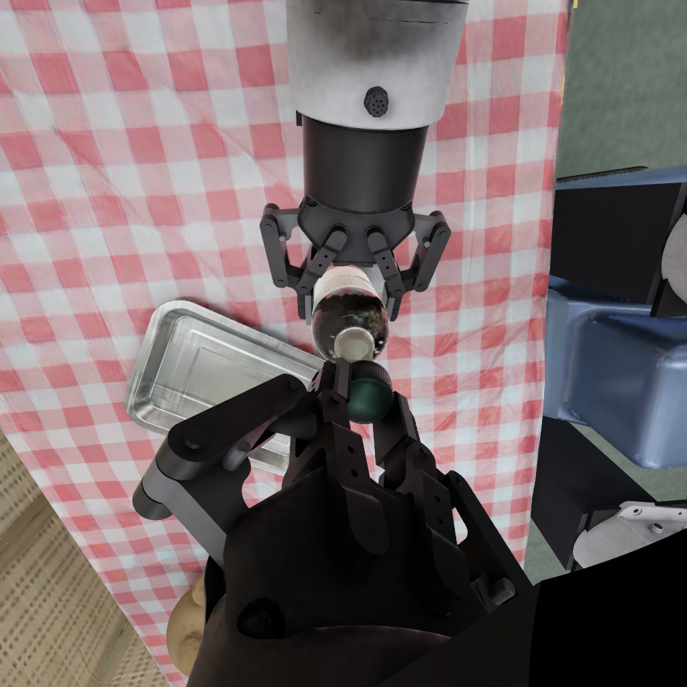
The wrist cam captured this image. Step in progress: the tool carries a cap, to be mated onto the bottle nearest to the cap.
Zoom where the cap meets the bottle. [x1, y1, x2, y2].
[290, 330, 430, 470]
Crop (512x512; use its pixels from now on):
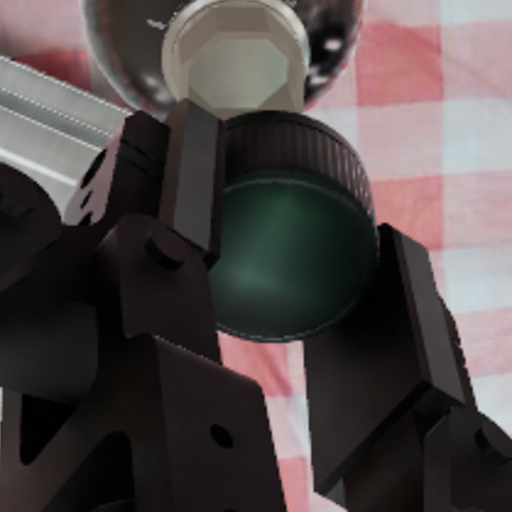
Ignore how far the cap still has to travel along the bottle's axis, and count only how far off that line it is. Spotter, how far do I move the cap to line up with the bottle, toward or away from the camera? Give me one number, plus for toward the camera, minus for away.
-1.9 mm
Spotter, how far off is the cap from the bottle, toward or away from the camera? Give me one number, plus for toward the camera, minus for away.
+1.9 mm
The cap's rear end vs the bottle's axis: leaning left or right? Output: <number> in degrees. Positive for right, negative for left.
-5
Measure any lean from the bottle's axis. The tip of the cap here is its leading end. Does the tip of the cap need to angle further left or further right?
Further left
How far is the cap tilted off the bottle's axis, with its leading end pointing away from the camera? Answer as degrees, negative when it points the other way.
-1
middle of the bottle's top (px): [242, 90]
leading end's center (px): [271, 197]
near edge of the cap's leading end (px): [252, 110]
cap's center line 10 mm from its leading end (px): [272, 233]
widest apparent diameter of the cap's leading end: 198 px
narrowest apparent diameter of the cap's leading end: 170 px
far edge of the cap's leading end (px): [288, 278]
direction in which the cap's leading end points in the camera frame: [0.04, -0.41, 0.91]
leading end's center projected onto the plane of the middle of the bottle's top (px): [245, 79]
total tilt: 5°
